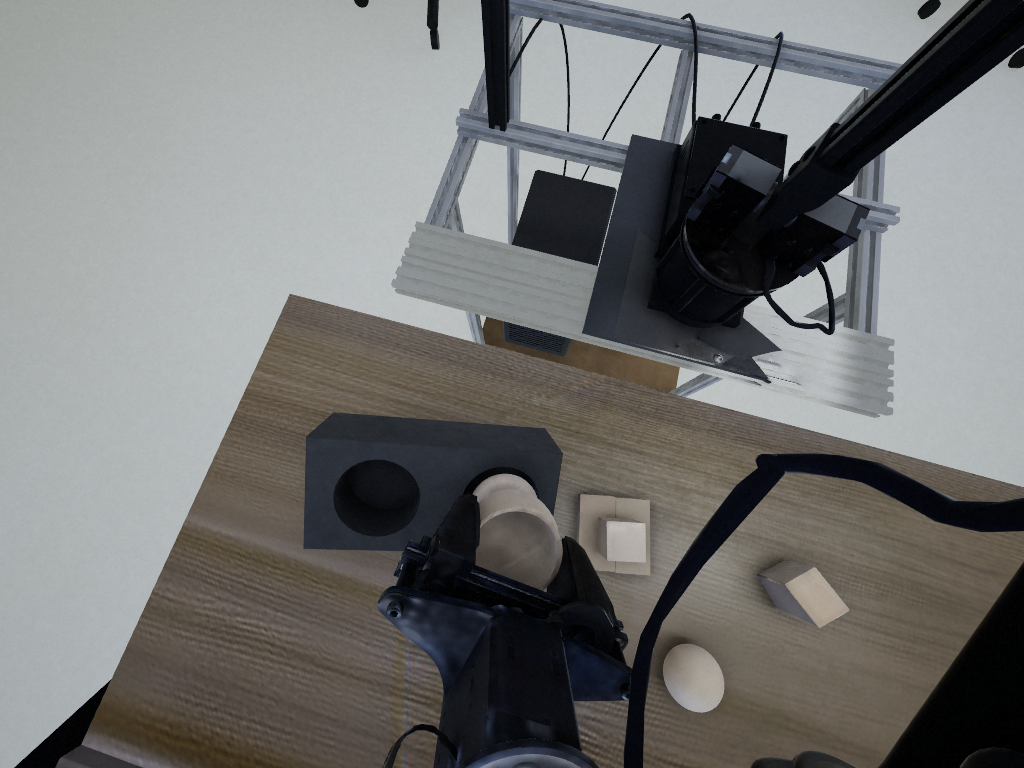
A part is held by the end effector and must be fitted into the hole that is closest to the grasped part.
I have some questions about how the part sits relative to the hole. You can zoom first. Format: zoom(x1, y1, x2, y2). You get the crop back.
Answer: zoom(420, 390, 620, 590)
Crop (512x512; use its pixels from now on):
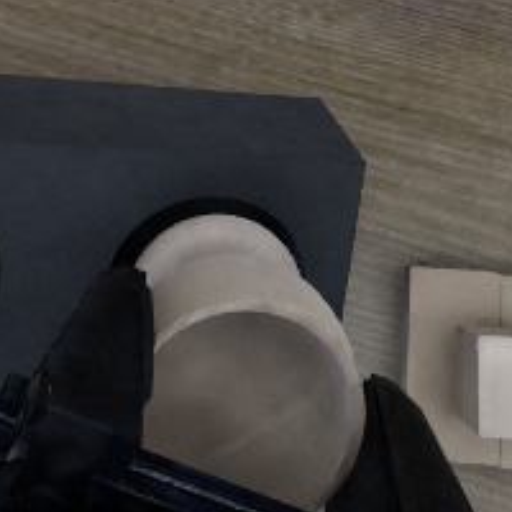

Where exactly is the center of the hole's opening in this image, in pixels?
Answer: [207, 292]

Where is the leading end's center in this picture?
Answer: [214, 299]

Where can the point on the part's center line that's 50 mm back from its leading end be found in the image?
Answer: [236, 402]

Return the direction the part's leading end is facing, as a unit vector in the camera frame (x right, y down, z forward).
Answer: [-0.11, -0.08, 0.99]

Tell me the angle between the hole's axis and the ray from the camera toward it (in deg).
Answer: 30 degrees

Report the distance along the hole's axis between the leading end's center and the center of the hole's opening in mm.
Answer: 14 mm

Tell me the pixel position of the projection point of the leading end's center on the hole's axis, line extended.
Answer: [213, 320]

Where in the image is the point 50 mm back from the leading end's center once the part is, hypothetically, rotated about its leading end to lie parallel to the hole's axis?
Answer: [244, 431]

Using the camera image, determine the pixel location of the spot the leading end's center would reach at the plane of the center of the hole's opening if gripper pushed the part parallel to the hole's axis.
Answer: [208, 271]

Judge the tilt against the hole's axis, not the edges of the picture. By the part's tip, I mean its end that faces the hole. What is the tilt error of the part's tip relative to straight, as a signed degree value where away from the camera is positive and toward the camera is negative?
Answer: +7°

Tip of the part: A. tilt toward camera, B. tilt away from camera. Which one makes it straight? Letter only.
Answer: A

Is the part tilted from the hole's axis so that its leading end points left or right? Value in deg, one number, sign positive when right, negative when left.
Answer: 0

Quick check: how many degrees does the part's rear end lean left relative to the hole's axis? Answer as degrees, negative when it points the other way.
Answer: 0

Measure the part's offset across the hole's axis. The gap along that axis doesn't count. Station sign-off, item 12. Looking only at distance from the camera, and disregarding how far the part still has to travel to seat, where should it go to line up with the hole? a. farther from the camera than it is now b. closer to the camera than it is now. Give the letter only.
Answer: a

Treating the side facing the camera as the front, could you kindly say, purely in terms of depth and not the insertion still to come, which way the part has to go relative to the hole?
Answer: Toward the back

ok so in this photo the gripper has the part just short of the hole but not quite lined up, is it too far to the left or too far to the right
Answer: too far to the right
